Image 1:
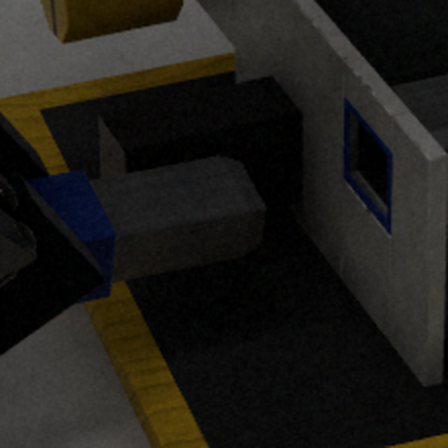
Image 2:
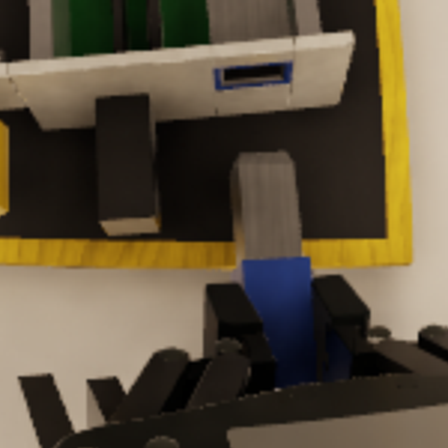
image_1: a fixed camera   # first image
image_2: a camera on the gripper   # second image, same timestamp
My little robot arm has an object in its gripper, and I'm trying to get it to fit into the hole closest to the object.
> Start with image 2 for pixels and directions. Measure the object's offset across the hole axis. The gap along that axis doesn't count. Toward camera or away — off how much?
1.8 mm away from the camera.
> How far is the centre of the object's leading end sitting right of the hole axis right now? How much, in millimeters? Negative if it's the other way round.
-0.2
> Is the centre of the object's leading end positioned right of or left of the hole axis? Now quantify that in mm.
0.2 mm left
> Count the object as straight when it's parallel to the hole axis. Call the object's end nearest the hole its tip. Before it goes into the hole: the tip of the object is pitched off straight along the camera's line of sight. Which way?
Away from the lens
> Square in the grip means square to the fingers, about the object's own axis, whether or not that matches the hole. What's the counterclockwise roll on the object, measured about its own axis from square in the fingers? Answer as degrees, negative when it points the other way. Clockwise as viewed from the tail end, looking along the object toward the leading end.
-2
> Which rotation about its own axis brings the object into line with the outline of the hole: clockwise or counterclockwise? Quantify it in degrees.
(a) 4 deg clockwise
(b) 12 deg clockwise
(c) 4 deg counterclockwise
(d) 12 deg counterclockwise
d
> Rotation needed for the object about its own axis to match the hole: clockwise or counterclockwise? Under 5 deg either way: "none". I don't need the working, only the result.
counterclockwise
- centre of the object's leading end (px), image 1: [251, 201]
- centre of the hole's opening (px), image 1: [366, 165]
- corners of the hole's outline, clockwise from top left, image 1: [347, 111], [386, 157], [385, 220], [347, 173]
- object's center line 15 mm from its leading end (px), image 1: [151, 221]
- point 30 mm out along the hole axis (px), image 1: [168, 210]
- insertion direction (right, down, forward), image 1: [0.94, -0.21, 0.28]
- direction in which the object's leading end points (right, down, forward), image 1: [0.93, -0.18, 0.31]
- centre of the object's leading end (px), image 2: [260, 157]
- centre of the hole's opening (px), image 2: [253, 76]
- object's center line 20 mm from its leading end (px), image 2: [268, 249]
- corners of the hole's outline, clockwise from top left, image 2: [221, 70], [285, 64], [283, 81], [222, 87]
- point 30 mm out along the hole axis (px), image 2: [265, 213]
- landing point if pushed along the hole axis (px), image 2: [252, 79]
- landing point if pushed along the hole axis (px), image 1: [366, 175]
